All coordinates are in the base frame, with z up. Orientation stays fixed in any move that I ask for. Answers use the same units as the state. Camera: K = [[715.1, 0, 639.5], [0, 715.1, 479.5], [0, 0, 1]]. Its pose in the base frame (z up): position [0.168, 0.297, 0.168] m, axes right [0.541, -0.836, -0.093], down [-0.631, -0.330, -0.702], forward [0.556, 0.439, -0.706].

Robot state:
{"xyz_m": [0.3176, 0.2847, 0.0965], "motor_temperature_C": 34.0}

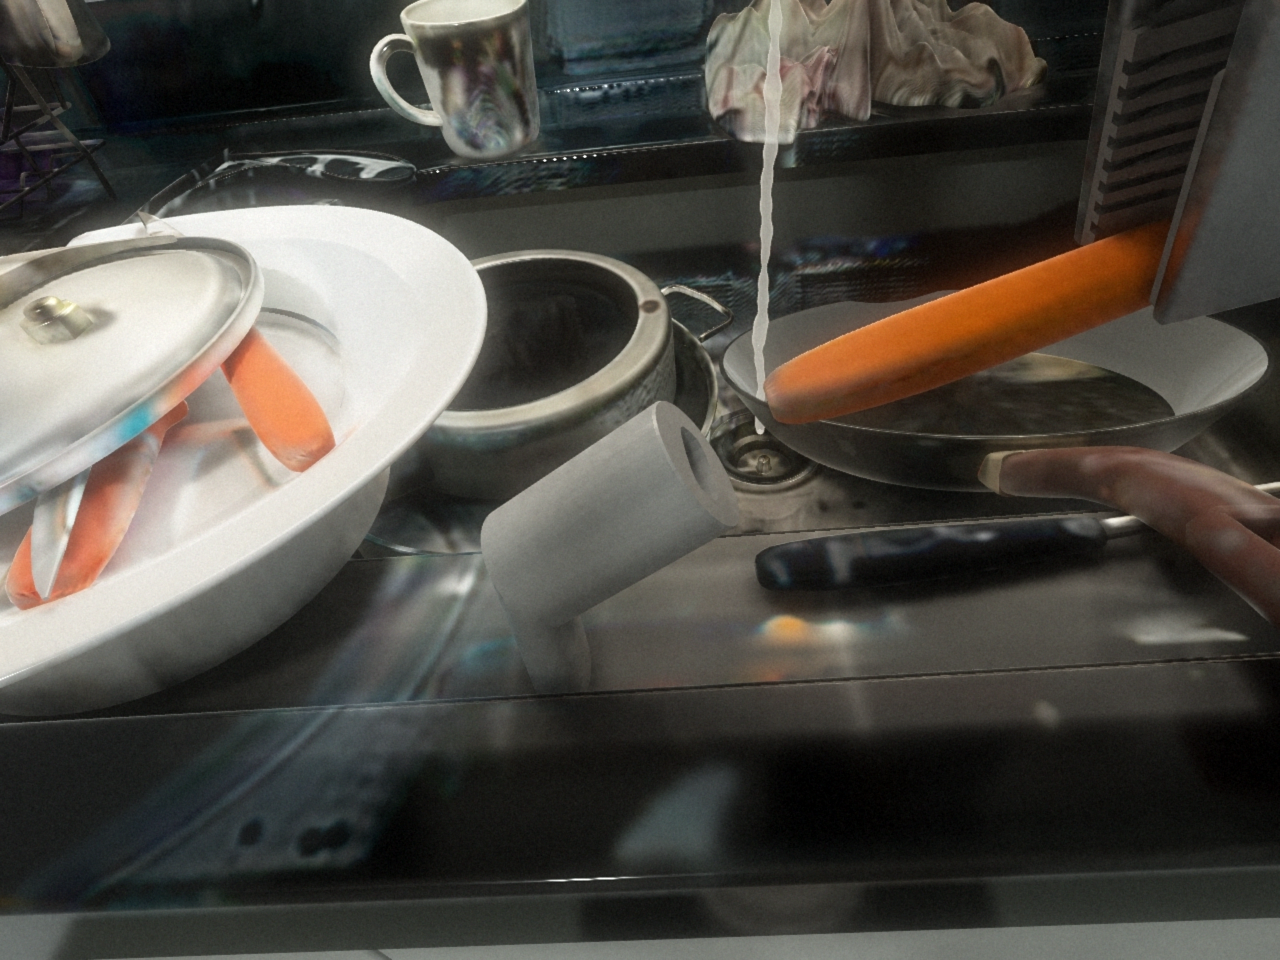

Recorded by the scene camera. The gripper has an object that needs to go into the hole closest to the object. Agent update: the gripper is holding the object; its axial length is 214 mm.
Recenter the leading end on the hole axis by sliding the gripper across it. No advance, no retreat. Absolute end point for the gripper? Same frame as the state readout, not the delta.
[0.3139, 0.2819, 0.0967]
